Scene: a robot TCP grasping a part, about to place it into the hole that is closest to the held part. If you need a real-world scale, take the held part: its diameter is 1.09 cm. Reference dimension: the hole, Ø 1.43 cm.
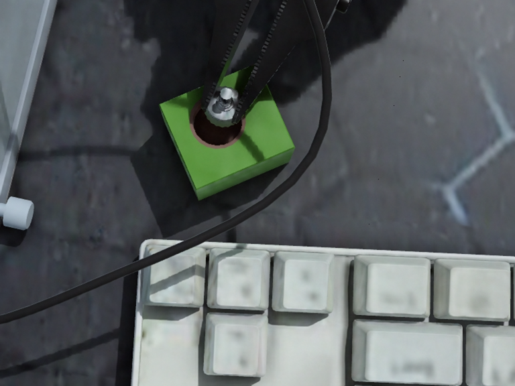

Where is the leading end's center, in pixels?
(223, 110)

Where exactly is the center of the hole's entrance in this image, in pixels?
(217, 120)

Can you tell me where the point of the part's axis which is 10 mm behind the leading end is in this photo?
(225, 97)

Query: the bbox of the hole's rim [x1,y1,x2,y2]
[192, 96, 242, 145]

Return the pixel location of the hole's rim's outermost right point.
(242, 121)

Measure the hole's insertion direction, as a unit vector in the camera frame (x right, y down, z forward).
[-0.03, 0.11, 0.99]

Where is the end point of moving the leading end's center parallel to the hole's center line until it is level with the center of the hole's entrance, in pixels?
(223, 112)

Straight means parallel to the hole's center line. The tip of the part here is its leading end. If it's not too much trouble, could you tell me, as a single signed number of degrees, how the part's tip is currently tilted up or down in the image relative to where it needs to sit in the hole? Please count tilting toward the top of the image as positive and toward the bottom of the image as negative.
-10°

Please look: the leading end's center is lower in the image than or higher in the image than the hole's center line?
Higher

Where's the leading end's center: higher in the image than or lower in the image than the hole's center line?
Higher

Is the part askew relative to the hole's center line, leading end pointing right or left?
Left
